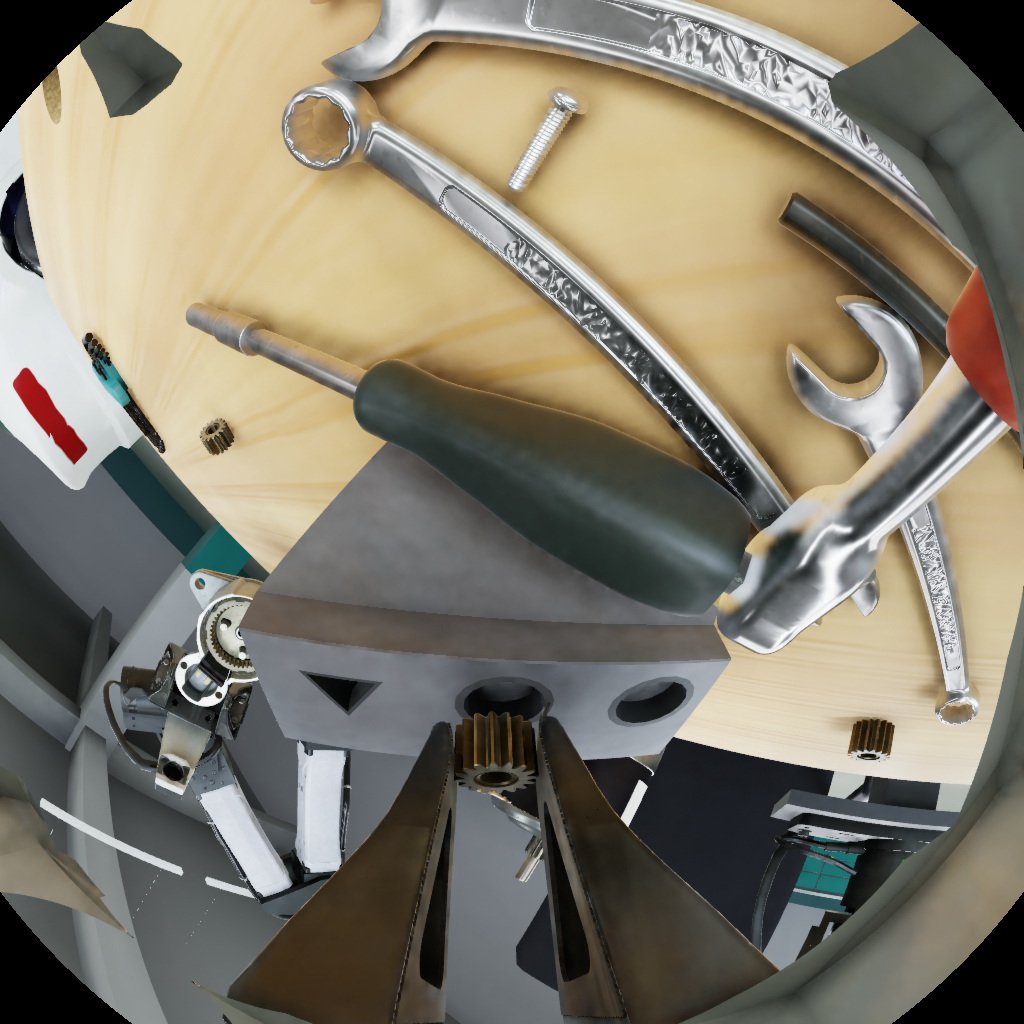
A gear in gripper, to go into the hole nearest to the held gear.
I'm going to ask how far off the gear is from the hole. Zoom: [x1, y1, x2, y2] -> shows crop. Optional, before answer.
[410, 610, 600, 800]
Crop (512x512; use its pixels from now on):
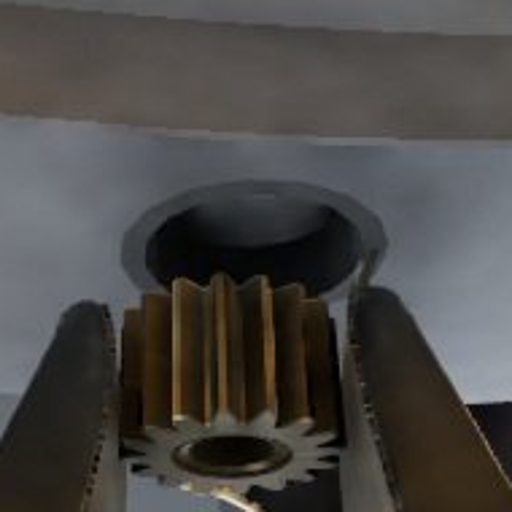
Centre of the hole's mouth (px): [254, 256]
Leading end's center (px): [227, 324]
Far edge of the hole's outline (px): [256, 310]
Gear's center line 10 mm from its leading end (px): [231, 425]
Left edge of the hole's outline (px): [144, 260]
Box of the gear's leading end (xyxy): [122, 271, 333, 369]
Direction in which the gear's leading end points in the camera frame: [-0.05, -0.54, 0.84]
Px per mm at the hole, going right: 10.8
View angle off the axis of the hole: 57°
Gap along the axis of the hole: 8.4 mm
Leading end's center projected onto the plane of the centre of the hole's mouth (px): [224, 246]
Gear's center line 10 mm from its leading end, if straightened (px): [232, 425]
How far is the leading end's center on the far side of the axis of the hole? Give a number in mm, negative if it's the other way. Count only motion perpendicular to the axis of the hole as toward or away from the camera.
-2.0
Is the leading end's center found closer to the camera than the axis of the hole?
Yes
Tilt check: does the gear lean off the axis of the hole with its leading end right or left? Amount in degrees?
Right, 1°
